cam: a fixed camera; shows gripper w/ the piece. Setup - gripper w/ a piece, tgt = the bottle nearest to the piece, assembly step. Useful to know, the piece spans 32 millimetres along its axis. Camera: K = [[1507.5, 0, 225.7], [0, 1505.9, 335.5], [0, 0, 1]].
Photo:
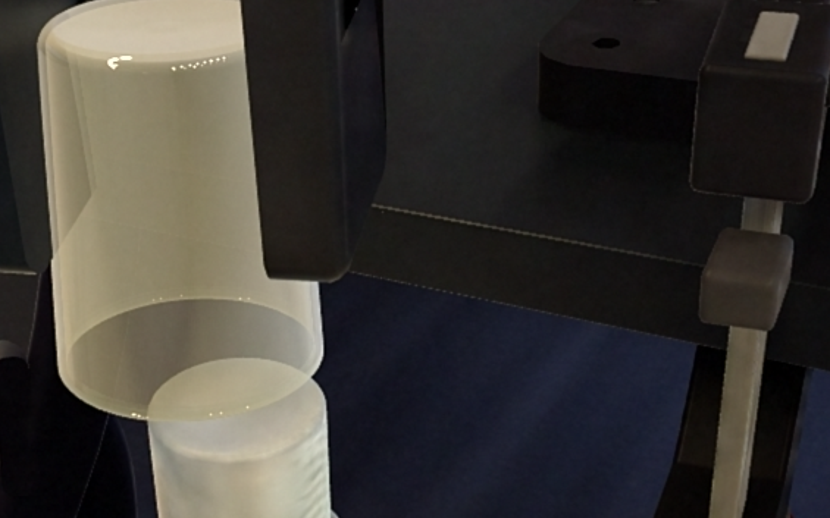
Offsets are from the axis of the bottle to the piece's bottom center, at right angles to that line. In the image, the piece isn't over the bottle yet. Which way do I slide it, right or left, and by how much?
Right, 3.7 mm
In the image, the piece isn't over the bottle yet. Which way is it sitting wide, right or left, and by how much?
Left, 3.7 mm
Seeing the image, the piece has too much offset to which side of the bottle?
The left
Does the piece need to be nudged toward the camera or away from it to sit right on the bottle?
Away from it
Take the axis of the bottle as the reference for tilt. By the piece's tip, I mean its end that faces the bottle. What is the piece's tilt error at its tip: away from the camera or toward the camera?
The tip is off by 5° toward the camera.
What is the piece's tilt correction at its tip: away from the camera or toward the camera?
The tip needs 5° away from the camera.
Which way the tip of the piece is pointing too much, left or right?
It points too much to the left.
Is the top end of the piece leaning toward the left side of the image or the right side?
Right side
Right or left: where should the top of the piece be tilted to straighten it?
left
